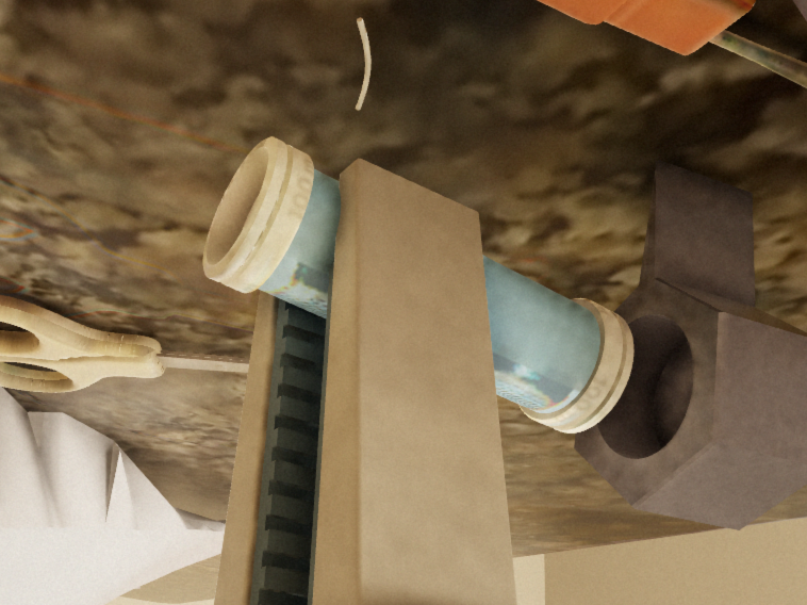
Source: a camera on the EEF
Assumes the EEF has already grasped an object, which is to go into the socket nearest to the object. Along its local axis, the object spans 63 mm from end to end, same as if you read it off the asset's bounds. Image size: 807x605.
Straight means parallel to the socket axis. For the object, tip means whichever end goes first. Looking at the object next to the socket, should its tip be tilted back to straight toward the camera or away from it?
Its tip should be tilted back toward the camera.

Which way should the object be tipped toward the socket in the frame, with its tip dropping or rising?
rising

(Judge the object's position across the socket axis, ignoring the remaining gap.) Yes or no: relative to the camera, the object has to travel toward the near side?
Yes

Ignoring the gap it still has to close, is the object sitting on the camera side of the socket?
No

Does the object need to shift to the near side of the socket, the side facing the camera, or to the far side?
near
